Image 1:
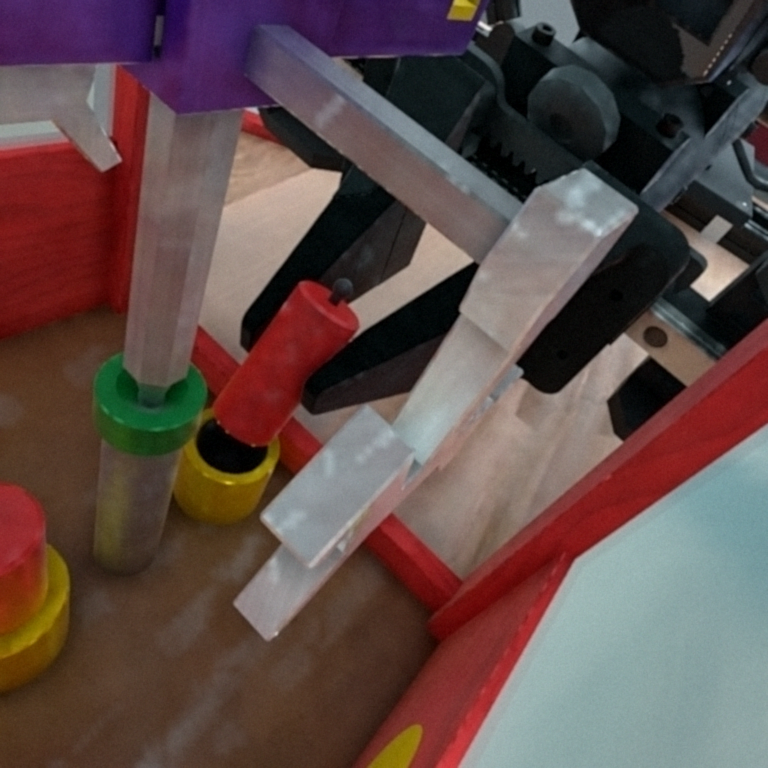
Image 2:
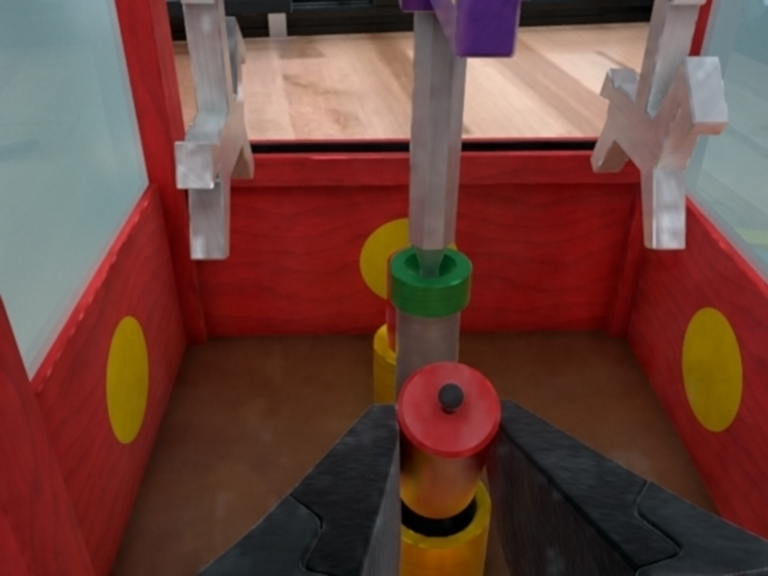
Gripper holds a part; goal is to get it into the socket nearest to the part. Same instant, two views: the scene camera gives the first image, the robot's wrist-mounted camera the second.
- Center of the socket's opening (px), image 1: (233, 442)
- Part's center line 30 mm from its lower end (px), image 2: (448, 412)
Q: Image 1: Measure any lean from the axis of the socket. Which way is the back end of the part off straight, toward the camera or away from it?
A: Away from the camera, by 21°.
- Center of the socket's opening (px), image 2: (434, 500)
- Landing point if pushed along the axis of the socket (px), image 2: (434, 503)
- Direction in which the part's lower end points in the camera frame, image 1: [-0.61, 0.73, 0.32]
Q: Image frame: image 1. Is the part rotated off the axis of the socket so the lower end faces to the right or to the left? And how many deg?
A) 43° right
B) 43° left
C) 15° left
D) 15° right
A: C
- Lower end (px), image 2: (436, 478)
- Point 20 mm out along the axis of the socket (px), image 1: (254, 383)
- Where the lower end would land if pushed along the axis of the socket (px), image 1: (235, 441)
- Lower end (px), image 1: (242, 423)
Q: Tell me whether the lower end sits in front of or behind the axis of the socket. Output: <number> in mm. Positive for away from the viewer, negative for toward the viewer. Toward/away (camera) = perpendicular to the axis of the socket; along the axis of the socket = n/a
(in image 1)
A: 0.5
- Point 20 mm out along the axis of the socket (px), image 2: (439, 417)
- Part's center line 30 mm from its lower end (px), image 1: (326, 311)
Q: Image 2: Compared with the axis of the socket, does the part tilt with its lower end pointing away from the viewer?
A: Yes
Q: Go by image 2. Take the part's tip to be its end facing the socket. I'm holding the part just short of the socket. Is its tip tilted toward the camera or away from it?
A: Away from the camera.
